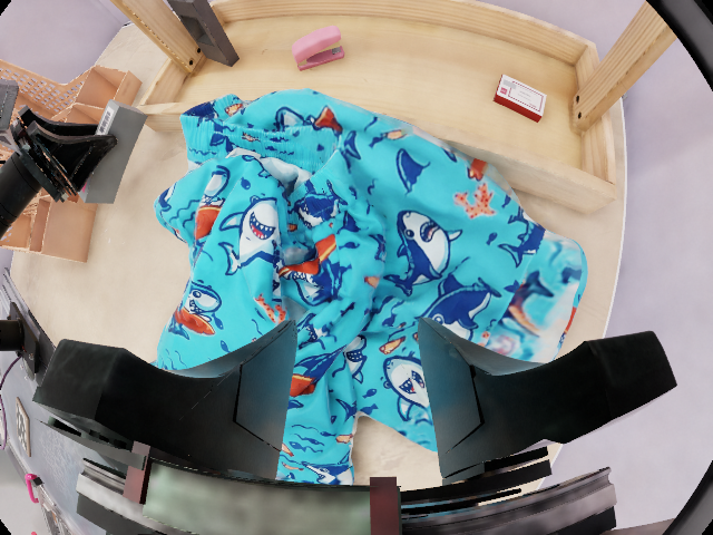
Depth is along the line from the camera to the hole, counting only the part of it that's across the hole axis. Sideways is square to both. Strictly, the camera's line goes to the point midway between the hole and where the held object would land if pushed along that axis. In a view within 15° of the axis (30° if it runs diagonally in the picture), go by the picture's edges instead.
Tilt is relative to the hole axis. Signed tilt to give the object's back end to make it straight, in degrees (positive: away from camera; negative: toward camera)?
-9°
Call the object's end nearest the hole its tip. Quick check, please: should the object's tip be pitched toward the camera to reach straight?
No
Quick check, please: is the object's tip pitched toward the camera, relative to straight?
Yes
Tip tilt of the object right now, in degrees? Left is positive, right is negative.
+11°
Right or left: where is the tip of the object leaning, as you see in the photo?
left
